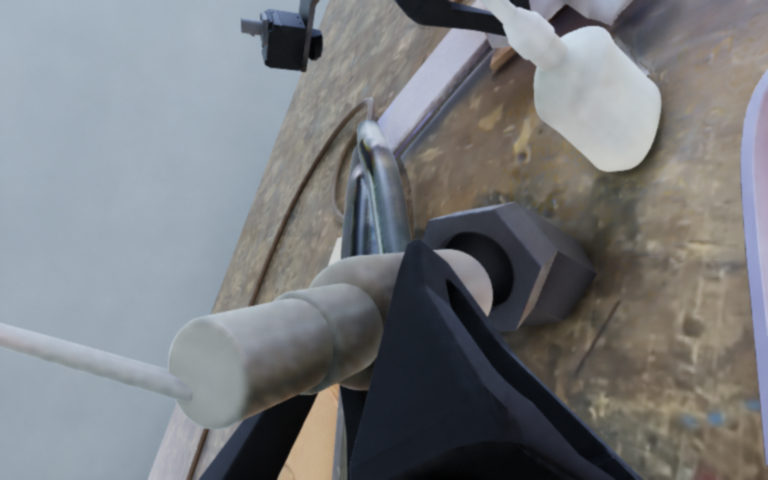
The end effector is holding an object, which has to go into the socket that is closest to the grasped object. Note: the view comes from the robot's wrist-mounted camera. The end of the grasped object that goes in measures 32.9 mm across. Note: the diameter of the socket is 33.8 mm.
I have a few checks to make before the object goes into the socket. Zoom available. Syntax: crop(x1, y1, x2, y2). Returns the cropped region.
crop(200, 130, 550, 480)
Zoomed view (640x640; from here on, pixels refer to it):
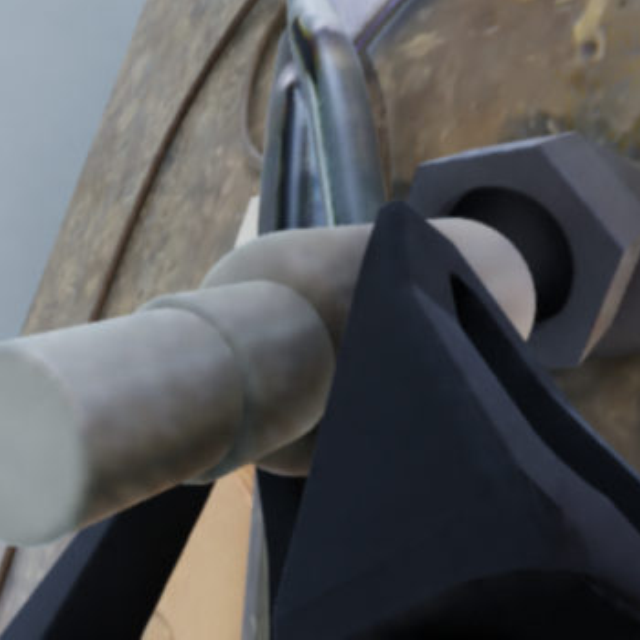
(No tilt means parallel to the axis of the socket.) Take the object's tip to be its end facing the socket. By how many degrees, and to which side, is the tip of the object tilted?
2° to the left
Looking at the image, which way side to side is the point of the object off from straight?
Left
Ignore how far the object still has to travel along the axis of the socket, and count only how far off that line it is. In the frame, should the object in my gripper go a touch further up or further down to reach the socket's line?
up
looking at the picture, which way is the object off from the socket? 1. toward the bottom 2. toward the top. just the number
1
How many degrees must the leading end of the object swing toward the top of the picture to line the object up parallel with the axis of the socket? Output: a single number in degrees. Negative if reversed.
9
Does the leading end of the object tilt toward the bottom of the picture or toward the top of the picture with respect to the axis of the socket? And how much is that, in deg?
9° down
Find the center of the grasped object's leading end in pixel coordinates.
(458, 297)
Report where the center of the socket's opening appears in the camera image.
(494, 263)
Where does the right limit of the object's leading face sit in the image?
(536, 308)
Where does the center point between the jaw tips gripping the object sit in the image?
(333, 285)
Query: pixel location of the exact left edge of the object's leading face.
(386, 286)
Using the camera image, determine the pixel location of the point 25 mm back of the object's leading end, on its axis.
(414, 312)
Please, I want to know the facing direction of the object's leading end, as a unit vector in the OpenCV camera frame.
[0.45, 0.00, 0.89]
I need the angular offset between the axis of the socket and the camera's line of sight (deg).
23
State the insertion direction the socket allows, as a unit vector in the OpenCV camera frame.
[0.49, -0.15, 0.86]
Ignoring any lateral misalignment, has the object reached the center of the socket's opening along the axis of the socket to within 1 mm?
No
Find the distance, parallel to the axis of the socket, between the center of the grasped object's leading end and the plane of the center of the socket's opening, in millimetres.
11.6 mm
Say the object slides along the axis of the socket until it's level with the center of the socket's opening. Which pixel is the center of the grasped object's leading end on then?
(477, 284)
